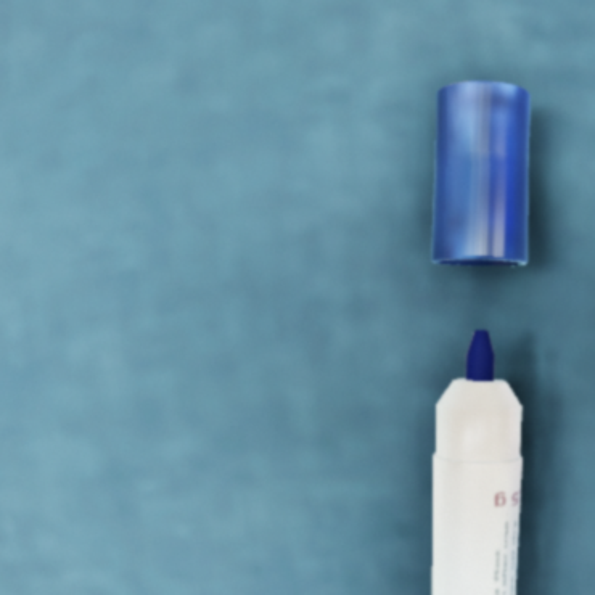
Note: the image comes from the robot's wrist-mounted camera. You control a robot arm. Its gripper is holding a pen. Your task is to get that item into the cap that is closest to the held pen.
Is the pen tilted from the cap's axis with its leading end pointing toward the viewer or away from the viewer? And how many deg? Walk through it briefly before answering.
Leading end at (481, 330)
30 mm back along its center line: (476, 514)
If it were straight, that would be at (477, 513)
The difference has a component of 0.3 px toward the viewer
At about 1.55 px/mm, that's 0.3 / 1.55 = 0.2 mm
Its rear end leans asin(0.2 / 30) = 0° that way
=> 0 degrees
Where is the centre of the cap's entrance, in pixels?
(479, 262)
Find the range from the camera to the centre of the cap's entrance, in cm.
12.8 cm
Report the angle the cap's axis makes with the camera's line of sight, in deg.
86 degrees
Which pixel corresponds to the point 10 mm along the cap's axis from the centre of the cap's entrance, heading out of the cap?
(478, 321)
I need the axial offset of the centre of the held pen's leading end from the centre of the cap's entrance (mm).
11.3 mm
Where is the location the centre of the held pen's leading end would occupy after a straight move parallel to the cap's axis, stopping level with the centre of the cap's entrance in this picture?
(482, 259)
